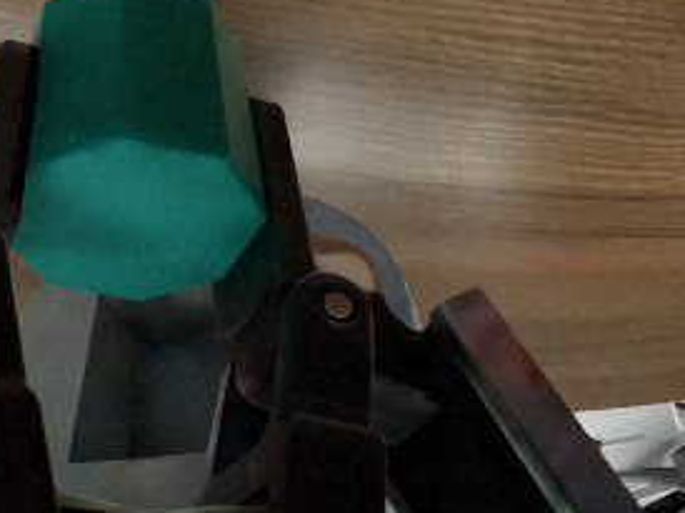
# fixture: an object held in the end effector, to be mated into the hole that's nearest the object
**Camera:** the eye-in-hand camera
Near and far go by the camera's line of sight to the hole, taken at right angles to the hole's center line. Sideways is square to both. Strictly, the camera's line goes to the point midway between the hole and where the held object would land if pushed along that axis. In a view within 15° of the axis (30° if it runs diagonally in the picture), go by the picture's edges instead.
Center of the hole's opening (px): (177, 360)
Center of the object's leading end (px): (178, 199)
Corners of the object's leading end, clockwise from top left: (131, 137), (217, 106), (237, 275), (131, 305)
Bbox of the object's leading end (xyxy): [131, 106, 237, 305]
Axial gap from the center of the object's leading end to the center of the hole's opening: 31 mm
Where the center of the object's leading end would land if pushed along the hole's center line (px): (239, 292)
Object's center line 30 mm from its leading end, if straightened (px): (104, 80)
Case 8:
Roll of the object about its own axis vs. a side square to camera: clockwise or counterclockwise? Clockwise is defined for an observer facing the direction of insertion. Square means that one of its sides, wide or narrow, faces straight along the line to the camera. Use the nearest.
Clockwise
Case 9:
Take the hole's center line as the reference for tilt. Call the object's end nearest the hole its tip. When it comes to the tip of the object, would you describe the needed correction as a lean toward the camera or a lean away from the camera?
Toward
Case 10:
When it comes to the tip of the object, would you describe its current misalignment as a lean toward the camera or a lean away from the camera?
Away
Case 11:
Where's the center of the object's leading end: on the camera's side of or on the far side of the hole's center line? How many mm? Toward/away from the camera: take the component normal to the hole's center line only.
Far side, 6 mm
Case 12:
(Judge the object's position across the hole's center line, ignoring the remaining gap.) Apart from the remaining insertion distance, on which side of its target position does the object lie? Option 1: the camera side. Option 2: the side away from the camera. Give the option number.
2
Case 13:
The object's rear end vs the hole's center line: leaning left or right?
Left
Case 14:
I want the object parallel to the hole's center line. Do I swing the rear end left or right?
Right
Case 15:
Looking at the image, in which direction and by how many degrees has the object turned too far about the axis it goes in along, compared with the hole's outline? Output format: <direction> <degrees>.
counterclockwise 5
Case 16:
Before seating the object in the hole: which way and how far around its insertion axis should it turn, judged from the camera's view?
clockwise 5°
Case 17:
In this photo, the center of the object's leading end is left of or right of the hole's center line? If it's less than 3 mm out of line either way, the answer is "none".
Right
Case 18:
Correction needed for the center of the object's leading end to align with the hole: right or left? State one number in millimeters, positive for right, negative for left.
-18
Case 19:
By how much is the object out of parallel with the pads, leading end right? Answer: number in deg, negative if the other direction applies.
45
